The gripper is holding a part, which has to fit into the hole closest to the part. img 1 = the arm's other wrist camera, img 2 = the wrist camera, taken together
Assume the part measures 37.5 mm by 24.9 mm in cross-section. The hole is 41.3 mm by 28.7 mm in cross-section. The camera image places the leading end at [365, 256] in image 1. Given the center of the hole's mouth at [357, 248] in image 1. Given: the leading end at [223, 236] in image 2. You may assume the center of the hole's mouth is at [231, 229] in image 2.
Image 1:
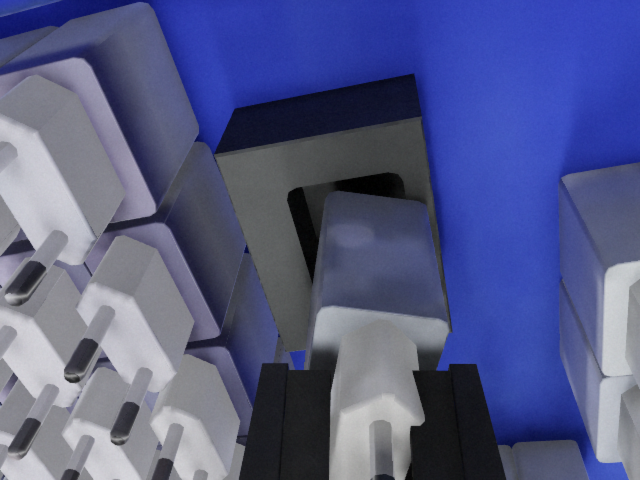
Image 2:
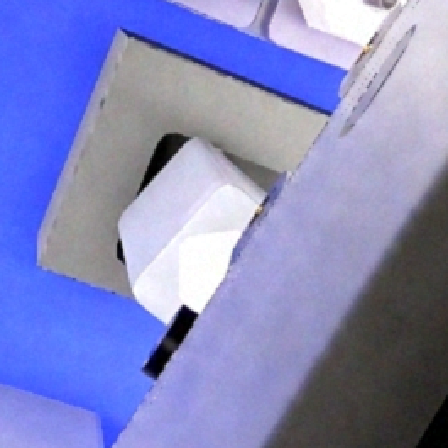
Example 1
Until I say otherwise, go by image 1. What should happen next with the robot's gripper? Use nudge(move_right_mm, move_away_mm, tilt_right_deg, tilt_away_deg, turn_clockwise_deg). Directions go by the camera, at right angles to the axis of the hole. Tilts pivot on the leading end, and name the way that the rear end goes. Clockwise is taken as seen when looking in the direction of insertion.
nudge(-2.0, -1.1, -1, 0, -20)
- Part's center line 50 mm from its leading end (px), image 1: [369, 414]
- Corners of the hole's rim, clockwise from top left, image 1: [283, 189], [401, 170], [423, 301], [321, 314]
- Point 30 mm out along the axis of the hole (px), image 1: [355, 330]
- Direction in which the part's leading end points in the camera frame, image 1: [0.05, -0.57, 0.82]
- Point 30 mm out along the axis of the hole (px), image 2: [258, 270]
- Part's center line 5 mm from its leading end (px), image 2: [226, 243]
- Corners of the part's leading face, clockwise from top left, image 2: [195, 130], [330, 248], [249, 338], [111, 224]
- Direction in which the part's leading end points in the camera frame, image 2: [-0.15, -0.20, 0.97]
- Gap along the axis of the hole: 2 mm
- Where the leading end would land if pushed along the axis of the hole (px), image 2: [221, 234]
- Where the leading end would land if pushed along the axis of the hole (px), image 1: [365, 252]
